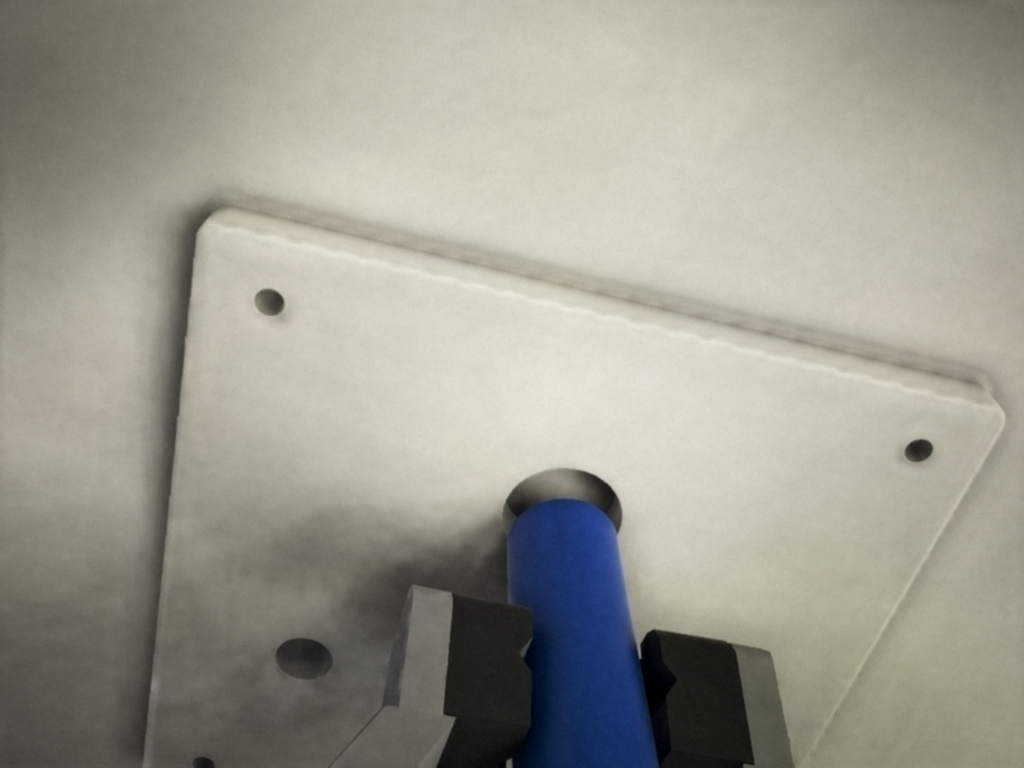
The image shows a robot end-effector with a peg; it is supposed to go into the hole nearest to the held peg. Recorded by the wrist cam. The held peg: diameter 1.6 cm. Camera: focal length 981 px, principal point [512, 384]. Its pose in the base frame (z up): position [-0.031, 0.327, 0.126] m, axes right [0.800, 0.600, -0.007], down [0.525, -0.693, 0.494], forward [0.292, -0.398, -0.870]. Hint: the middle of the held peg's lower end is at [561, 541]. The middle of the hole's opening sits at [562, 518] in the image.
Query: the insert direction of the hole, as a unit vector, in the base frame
[0.00, 0.00, -1.00]

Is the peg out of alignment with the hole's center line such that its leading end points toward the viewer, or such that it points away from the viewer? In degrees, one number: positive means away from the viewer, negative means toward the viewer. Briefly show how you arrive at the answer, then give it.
If it were straight, the peg would be seen about 39° from end-on
It's seen about 39° from end-on
Its tail end leans 39 - 39 = 0°
So: 0

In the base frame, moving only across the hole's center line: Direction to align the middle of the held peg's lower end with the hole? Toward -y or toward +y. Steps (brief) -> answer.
Move to the right ≈ 0.2 mm, along [0.75, 0.66, 0.00]
Move away from the viewer ≈ -3.0 mm, along [0.66, -0.75, 0.00]
y: 0.2 × 0.66 + -3.0 × -0.75 = 2.4 mm
So: +y

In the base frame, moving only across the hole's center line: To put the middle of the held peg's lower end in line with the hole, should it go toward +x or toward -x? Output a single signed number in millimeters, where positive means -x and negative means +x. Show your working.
Move to the right ≈ 0.2 mm, along [0.75, 0.66, 0.00]
Move away from the viewer ≈ -3.0 mm, along [0.66, -0.75, 0.00]
x: 0.2 × 0.75 + -3.0 × 0.66 = -1.8 mm
So: 1.8

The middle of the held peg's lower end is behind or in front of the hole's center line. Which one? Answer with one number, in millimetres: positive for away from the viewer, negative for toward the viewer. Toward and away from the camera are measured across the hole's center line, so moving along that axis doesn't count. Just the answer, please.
3.0

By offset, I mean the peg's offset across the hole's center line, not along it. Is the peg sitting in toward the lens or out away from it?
out

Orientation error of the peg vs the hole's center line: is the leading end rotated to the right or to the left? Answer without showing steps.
Left

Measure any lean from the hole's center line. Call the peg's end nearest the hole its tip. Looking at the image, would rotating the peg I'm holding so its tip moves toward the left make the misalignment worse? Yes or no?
Yes
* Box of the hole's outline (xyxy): [503, 469, 620, 563]
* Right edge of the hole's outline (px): [621, 514]
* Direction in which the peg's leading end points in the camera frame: [-0.02, -0.49, 0.87]
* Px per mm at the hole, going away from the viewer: 5.5
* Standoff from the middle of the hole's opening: 1.6 mm
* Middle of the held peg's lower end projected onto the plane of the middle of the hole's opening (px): [561, 534]
